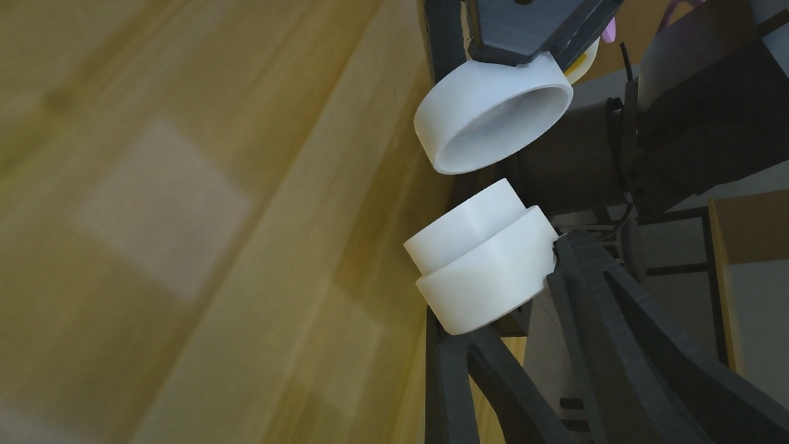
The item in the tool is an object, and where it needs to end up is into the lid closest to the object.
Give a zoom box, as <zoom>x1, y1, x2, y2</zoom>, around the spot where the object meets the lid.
<zoom>280, 0, 650, 370</zoom>
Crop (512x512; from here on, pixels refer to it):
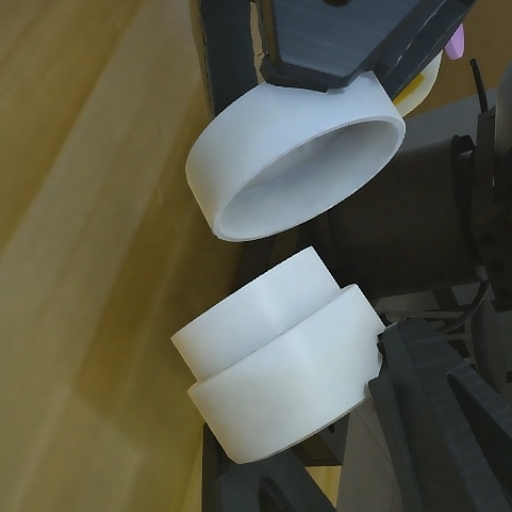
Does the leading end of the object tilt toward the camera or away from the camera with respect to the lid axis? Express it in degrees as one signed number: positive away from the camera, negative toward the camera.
-13
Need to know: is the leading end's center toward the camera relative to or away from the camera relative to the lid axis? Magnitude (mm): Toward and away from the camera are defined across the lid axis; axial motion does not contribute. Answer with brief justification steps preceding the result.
Leading end at (240, 293), lid at (307, 185)
Gap along the axis ≈ 8.1 mm
Pushed straight in, it lands at (220, 253)
Its miss has a component of 18.6 px away from the camera
Scale that way ≈ 1.96 px/mm
Offset = 18.6 / 1.96 = 9.5 mm
=> away, 9.5 mm
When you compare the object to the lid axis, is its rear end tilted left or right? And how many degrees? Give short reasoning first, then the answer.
Leading end at (240, 293)
20 mm back along its center line: (304, 391)
If it were straight, that would be at (292, 398)
The difference has a component of 12.0 px right
At about 5.99 px/mm, that's 12.0 / 5.99 = 2.0 mm
Its rear end leans asin(2.0 / 20) = 6° that way, so its leading end points left
=> right, 6°
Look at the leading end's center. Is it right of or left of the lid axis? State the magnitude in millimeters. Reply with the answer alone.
left, 17.9 mm
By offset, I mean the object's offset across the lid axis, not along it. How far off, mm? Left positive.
17.9 mm
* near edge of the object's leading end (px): (234, 292)
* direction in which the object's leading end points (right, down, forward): [-0.54, -0.84, 0.09]
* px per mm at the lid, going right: 6.5
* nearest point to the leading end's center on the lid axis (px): (331, 228)
